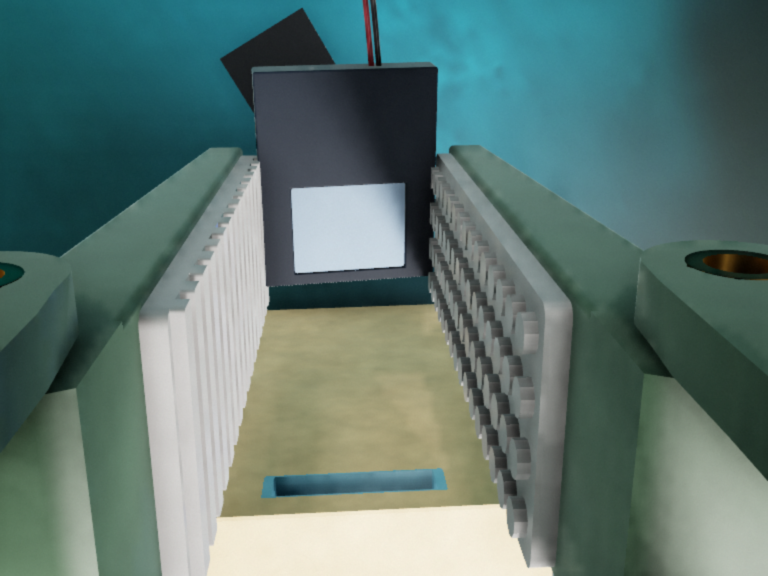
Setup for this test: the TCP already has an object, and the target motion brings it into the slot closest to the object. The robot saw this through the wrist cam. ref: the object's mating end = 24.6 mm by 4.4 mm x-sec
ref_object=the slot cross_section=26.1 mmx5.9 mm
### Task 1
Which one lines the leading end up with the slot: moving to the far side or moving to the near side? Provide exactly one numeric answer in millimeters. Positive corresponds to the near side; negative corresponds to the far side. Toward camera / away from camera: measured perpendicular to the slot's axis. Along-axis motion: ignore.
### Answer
0
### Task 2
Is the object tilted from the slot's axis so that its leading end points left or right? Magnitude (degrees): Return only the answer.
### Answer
left, 1 degree
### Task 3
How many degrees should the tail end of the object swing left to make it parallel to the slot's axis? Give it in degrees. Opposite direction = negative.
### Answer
1
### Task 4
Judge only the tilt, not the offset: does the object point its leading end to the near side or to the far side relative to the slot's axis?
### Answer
far side
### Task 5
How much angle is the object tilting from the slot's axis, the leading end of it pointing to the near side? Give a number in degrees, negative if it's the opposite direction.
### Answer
-7
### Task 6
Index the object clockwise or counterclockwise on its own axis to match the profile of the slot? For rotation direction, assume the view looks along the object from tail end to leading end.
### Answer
clockwise
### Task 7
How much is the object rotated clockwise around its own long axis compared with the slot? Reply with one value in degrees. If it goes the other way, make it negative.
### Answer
-6
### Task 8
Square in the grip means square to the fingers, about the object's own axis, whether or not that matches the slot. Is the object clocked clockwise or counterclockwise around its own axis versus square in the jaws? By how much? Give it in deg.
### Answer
counterclockwise, 6 degrees
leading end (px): (348, 275)
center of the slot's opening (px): (354, 482)
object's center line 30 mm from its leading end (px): (344, 69)
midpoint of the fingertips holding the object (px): (347, 231)
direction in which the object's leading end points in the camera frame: [0.00, 0.91, 0.41]
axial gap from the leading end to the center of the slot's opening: 35 mm
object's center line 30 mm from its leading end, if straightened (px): (341, 66)
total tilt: 7 degrees
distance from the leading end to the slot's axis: 0 mm
